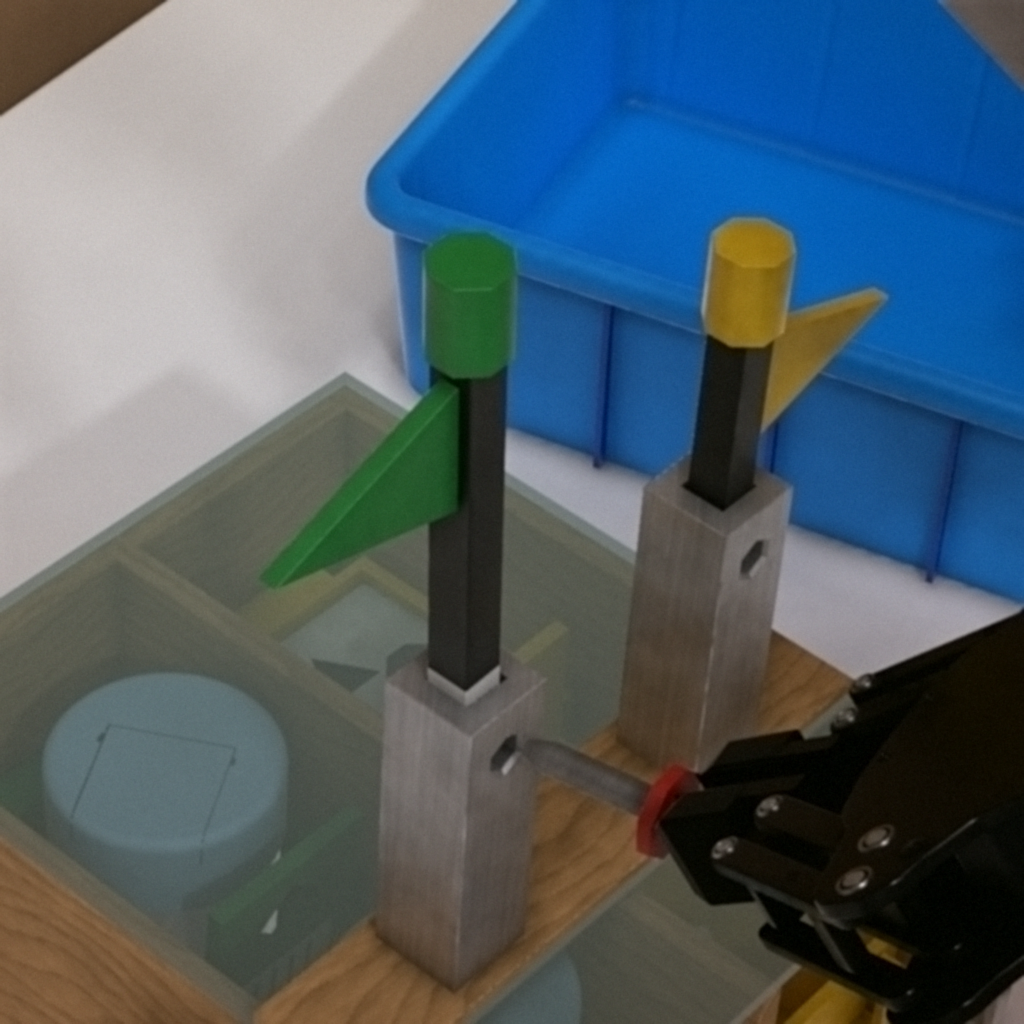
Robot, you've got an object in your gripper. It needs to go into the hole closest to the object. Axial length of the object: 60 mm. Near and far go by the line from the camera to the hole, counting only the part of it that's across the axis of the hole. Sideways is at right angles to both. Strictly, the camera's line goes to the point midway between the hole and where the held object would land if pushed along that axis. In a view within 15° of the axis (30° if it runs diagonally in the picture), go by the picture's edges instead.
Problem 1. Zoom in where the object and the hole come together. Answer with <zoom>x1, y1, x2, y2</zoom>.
<zoom>440, 620, 680, 860</zoom>
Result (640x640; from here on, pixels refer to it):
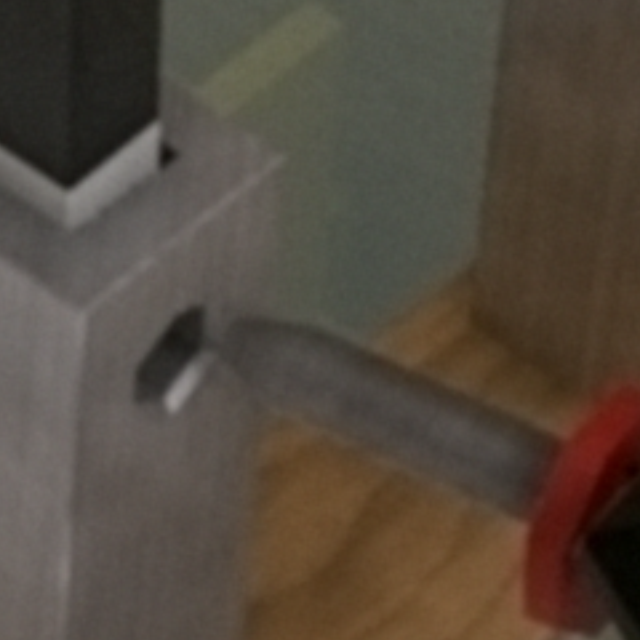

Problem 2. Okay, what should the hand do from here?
Swing the object's tail end 9° toward the bottom of the picture, pivoting on its leading end. Shift the object 3.2 mm toward the bottom of the picture and 5.1 mm away from the viewer. Then slide it straight in.
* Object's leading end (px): (230, 338)
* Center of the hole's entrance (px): (175, 361)
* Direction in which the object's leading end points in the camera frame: [-0.83, -0.35, 0.43]
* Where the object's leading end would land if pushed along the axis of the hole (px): (175, 301)
